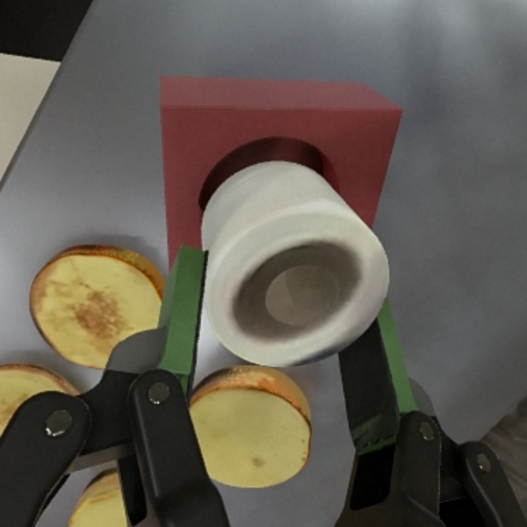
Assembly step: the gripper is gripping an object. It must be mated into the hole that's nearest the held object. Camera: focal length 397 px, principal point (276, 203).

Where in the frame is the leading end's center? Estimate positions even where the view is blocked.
(272, 228)

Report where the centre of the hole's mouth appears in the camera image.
(271, 204)

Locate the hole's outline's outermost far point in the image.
(292, 254)

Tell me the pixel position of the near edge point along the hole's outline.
(245, 143)

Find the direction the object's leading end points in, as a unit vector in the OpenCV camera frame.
[-0.19, -0.39, 0.90]

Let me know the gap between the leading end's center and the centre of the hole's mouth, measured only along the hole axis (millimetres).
8.7 mm

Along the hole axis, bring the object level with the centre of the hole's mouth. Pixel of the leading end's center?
(268, 216)

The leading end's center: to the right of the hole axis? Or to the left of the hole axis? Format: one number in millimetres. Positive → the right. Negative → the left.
-3.3

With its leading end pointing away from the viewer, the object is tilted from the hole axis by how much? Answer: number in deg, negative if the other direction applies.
9

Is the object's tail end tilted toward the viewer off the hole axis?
Yes

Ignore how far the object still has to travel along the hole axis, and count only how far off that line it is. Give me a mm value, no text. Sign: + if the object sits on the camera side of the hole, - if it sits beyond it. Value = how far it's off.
-5.0
